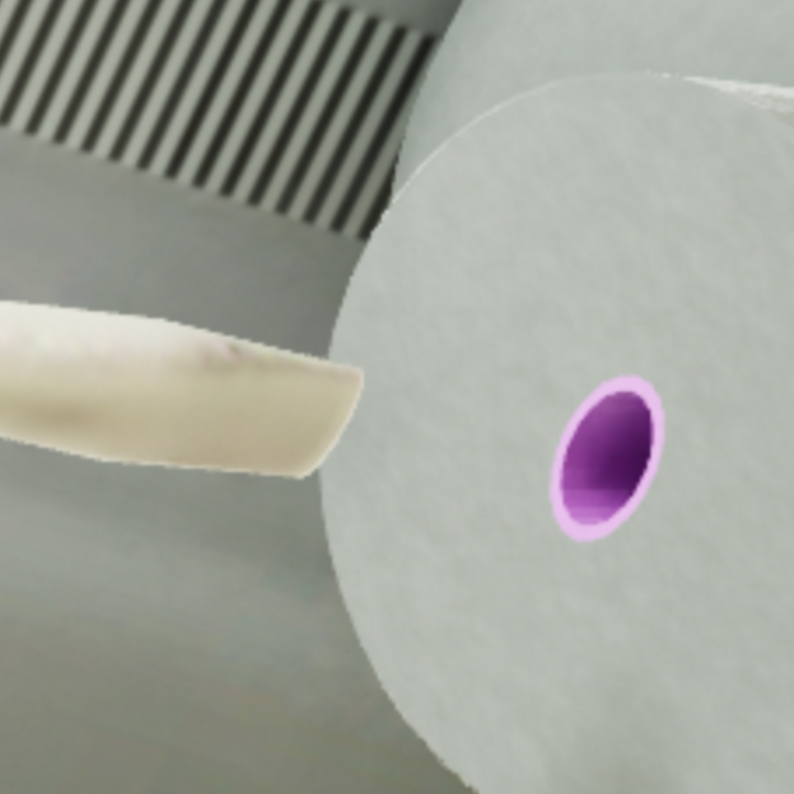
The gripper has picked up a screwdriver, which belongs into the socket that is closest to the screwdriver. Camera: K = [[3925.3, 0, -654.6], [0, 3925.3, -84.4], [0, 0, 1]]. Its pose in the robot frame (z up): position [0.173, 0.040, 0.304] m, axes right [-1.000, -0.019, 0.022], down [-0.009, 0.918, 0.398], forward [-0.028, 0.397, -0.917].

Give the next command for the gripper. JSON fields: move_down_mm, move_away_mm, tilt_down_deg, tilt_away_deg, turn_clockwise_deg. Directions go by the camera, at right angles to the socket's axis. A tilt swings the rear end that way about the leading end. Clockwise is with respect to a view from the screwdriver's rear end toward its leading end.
{"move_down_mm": 1.6, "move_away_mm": 2.9, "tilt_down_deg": 5, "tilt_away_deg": 1, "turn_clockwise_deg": 0}
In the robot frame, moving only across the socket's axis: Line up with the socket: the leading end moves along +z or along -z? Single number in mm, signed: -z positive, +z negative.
1
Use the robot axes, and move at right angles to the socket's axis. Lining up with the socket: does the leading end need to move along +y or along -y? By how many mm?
+y, 3 mm
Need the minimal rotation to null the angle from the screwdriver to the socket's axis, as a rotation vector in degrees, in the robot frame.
[-2, -1, 4]
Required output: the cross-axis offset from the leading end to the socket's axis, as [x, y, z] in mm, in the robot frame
[1.6, 2.7, -1.3]
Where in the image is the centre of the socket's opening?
(606,458)
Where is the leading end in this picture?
(333,423)
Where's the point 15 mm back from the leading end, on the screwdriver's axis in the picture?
(149,395)
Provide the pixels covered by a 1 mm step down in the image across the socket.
16.1
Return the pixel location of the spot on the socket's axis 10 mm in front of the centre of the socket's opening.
(498,455)
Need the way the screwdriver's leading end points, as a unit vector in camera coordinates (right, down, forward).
[0.82, 0.17, 0.54]
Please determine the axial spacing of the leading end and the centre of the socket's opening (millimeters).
28 mm
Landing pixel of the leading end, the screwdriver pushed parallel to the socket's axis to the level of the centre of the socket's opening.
(644,432)
